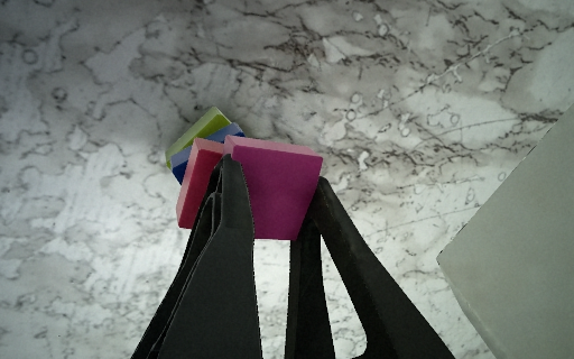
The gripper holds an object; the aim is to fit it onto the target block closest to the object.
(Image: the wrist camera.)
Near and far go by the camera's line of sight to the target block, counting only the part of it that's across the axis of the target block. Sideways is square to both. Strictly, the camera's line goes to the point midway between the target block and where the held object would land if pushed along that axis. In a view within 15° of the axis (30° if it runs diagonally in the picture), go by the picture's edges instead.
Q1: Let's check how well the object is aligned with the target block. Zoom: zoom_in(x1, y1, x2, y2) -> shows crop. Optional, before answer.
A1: zoom_in(80, 10, 370, 300)
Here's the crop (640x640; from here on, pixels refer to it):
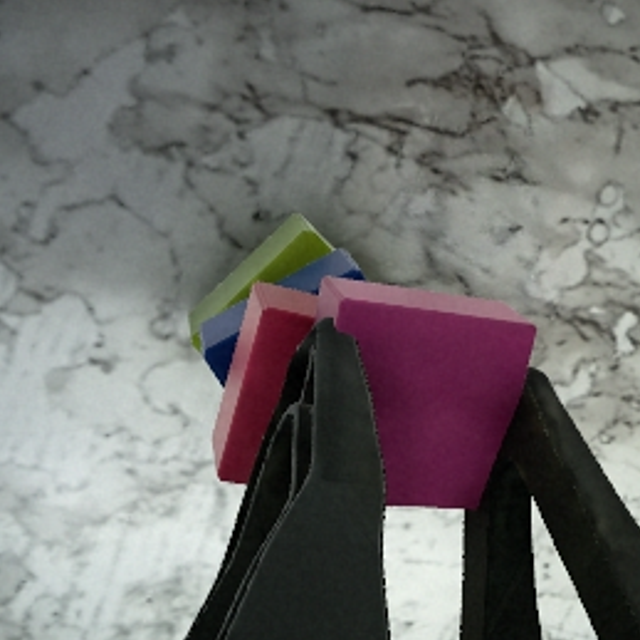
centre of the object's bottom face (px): (397, 380)
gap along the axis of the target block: 1.3 mm
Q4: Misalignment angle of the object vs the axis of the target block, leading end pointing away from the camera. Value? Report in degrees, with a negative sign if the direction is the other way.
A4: 2.1
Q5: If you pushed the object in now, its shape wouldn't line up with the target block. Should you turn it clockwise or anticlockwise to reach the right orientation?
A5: Turn it clockwise.
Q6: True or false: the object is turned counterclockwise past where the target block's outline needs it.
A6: True
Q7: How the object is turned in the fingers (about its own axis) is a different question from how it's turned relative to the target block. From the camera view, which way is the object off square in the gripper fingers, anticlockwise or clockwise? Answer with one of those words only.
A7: anticlockwise
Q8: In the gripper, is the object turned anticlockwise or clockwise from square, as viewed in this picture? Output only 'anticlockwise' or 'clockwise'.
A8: anticlockwise
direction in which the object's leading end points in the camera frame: [-0.32, -0.32, 0.89]
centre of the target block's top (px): (334, 415)
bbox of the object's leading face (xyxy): [288, 274, 504, 474]
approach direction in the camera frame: [-0.30, -0.37, 0.88]
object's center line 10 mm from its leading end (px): (414, 402)
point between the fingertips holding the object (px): (422, 366)
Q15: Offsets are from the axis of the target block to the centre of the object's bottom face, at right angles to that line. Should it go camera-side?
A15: No.
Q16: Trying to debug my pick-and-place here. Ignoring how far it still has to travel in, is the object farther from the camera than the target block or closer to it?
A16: Closer
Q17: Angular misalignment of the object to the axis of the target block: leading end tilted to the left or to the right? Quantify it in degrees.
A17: left, 2.2°
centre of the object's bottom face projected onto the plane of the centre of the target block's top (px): (395, 377)
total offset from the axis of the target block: 11.3 mm
